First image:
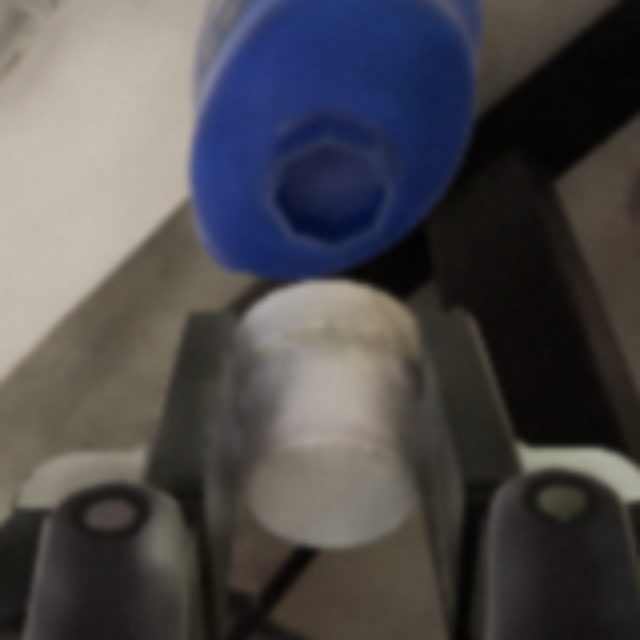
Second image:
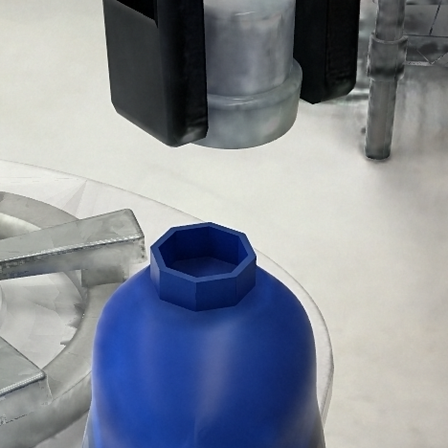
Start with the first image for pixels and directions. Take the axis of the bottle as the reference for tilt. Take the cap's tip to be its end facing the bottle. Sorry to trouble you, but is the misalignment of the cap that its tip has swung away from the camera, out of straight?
No
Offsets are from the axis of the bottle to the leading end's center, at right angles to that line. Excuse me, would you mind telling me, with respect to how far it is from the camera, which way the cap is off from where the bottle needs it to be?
Too far from the camera
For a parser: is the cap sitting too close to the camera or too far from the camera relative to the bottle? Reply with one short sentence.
It is too far from the camera.
